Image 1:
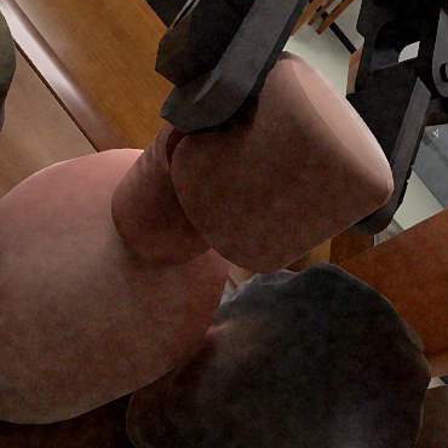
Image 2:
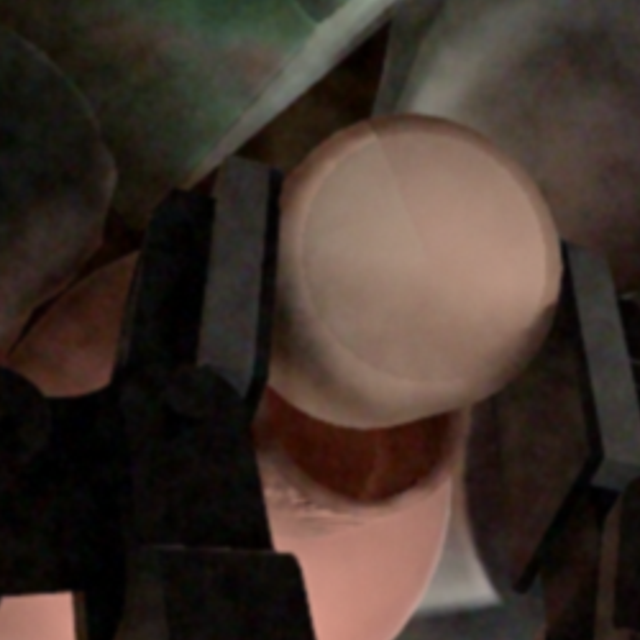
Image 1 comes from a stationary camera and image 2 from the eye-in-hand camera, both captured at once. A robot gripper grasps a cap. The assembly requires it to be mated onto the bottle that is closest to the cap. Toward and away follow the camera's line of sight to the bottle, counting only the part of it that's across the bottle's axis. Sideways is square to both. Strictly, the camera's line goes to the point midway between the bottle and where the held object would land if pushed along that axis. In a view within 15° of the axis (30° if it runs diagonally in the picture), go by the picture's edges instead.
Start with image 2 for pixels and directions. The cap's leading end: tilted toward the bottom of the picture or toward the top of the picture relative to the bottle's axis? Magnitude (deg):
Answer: Up, 1 degree
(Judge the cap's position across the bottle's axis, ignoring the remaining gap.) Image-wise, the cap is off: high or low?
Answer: High
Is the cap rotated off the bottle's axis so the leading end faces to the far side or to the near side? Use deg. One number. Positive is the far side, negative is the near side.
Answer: 10
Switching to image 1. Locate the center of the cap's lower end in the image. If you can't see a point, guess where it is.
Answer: (240, 197)
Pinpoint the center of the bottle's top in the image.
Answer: (217, 164)
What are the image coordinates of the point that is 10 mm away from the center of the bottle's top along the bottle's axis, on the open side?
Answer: (242, 140)
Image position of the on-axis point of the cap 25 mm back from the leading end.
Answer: (332, 125)
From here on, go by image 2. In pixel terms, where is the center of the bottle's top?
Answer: (363, 396)
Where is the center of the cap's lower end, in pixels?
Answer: (363, 292)
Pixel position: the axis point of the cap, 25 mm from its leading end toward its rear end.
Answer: (418, 259)
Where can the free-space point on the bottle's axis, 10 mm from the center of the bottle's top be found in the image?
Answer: (393, 380)
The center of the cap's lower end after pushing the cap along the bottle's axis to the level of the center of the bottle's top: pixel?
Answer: (347, 303)
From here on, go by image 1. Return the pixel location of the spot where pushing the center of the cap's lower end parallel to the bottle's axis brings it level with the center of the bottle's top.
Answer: (225, 209)
